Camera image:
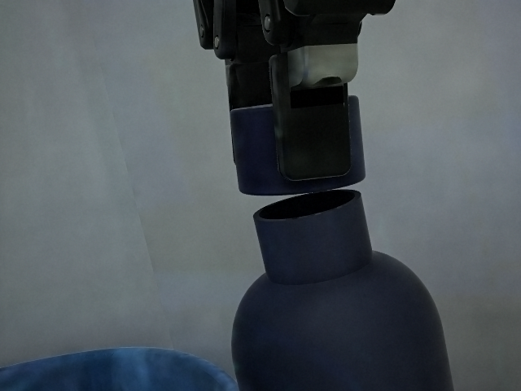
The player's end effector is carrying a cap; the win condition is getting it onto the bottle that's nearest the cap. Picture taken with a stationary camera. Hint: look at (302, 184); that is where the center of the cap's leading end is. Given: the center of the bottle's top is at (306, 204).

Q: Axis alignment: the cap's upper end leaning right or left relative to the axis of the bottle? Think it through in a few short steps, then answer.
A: Lower end at (302, 184)
10 mm back along its center line: (298, 155)
If it were straight, that would be at (295, 155)
The difference has a component of 3.1 px right
At about 3.03 px/mm, that's 3.1 / 3.03 = 1.0 mm
Its upper end leans asin(1.0 / 10) = 6° that way, so its lower end points left
Answer: Right
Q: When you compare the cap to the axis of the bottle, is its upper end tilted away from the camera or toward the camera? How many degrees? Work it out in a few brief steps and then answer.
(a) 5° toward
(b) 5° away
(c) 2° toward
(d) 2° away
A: If it were straight, the cap would be seen about 80° from end-on
It's seen about 82° from end-on
Its upper end leans 82 - 80 = 2° away from the camera, so its lower end points toward the camera
Answer: d
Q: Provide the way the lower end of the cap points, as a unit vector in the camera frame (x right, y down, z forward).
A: [0.12, 0.98, 0.15]
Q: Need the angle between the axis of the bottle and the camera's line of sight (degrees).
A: 78
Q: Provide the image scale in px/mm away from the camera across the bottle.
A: 0.6
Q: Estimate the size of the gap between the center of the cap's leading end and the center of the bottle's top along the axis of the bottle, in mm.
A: 6.2
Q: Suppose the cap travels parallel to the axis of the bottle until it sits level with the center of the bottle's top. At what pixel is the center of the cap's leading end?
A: (306, 202)
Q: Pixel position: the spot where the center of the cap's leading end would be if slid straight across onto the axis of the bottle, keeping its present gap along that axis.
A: (302, 186)
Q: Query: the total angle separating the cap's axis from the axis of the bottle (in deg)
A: 6
